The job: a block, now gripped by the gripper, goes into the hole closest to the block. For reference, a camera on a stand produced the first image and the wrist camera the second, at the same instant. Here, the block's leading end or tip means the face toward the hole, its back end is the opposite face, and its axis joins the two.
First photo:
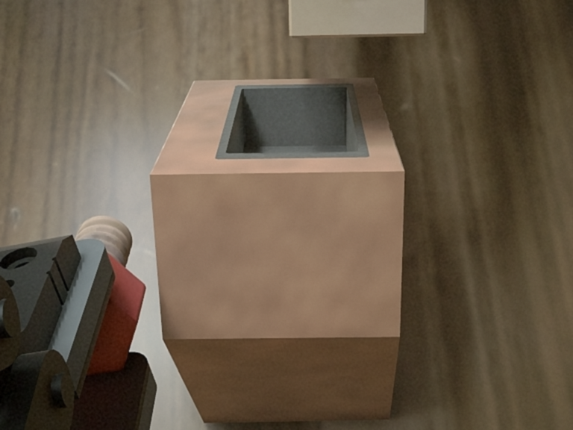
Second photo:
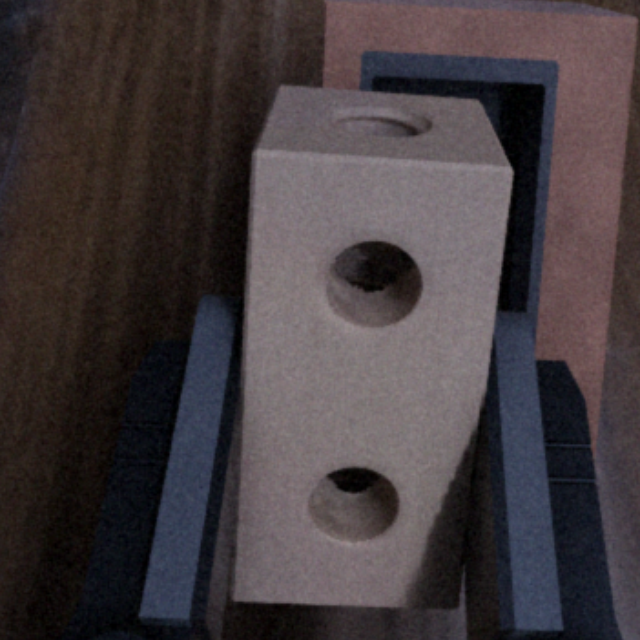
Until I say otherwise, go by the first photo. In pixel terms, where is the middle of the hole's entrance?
[293, 116]

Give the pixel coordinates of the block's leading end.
[353, 26]

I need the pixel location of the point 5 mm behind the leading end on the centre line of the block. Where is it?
[353, 5]

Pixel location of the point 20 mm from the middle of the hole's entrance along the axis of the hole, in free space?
[292, 39]

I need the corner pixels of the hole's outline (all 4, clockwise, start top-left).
[241, 88], [346, 87], [359, 151], [225, 153]

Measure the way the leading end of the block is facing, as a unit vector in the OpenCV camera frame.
[0.02, 0.96, 0.28]

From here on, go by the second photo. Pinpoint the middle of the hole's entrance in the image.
[448, 250]

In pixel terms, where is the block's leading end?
[363, 284]

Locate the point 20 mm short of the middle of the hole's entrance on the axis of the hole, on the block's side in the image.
[459, 293]

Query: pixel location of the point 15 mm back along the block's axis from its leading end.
[363, 335]

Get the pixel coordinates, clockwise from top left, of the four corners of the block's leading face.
[277, 83], [481, 98], [439, 461], [256, 452]

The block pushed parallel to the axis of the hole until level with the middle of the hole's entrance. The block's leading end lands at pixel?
[363, 233]

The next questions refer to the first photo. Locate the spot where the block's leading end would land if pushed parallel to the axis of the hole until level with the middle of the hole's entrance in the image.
[353, 117]

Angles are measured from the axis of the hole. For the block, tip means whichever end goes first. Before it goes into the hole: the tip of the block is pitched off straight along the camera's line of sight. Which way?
Toward the lens

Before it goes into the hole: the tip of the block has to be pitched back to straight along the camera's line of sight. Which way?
Away from the lens

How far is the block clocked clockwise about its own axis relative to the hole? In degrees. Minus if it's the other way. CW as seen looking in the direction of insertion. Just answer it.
+2

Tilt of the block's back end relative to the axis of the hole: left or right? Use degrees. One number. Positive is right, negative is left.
0

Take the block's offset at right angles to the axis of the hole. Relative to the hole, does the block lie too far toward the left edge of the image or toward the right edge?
It lies too far toward the right edge.

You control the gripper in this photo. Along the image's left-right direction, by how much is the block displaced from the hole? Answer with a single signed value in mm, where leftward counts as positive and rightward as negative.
-15.5 mm

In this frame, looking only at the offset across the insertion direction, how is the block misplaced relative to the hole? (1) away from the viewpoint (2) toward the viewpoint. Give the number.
2

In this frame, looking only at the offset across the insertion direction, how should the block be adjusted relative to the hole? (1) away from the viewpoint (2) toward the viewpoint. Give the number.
1
